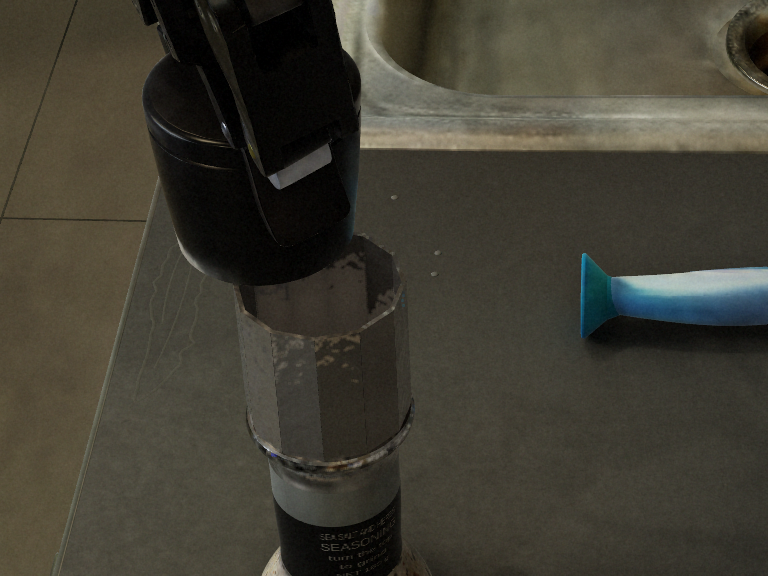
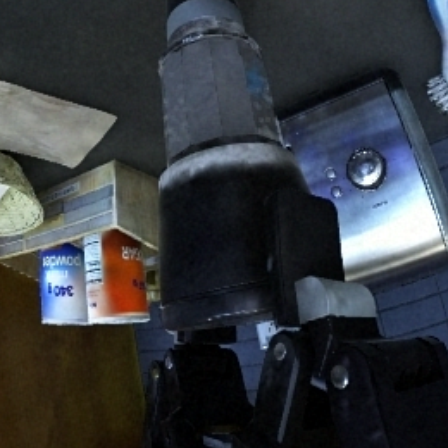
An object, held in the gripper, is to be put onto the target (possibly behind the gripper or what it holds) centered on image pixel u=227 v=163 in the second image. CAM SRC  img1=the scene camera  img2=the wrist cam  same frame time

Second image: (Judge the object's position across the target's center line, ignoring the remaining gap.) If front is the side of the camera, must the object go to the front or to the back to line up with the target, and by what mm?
To the back, 16.8 mm.
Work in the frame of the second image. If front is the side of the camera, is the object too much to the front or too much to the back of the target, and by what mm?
Too much to the front, 16.8 mm.
